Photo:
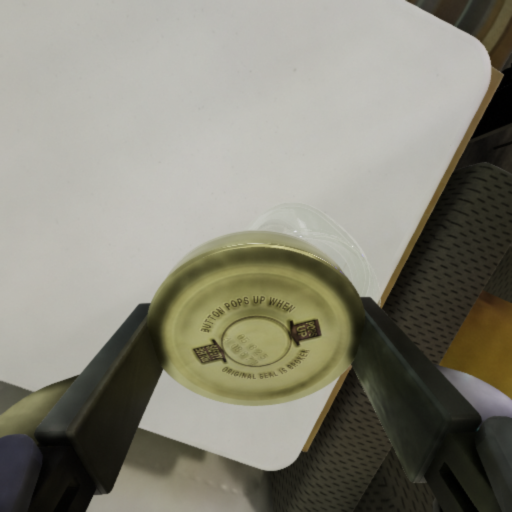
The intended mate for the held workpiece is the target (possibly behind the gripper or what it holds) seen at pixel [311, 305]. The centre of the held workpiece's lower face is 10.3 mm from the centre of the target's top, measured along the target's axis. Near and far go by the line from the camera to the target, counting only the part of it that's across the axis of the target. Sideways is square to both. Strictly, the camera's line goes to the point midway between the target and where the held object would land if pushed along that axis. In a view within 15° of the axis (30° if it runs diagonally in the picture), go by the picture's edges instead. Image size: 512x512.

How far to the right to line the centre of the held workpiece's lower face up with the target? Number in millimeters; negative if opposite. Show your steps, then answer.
Leading end at x=256, y=318, target at x=311, y=305
Gap along the axis ≈ 10.3 mm
Pushed straight on, it lands at x=256, y=307
Its miss has a component of 52.6 px to the left
Scale that way ≈ 2.5 px/mm
Offset = 52.6 / 2.5 = 21.0 mm
Final answer: 21.0
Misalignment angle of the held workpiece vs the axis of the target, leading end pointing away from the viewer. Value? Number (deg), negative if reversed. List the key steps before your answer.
If it were straight, the held workpiece would be seen about 25° from end-on
It's seen about 42° from end-on
Its tail end leans 42 - 25 = 17° away from the viewer, so its leading end points toward the viewer
Final answer: -17
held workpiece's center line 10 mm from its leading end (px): x=256, y=342
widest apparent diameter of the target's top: 143 px
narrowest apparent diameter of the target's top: 134 px
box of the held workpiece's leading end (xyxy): [160, 229, 350, 379]
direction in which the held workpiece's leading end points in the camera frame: [-0.02, -0.43, 0.90]
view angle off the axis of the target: 26 degrees
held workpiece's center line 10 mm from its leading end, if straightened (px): x=256, y=333
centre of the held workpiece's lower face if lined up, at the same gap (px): x=319, y=316
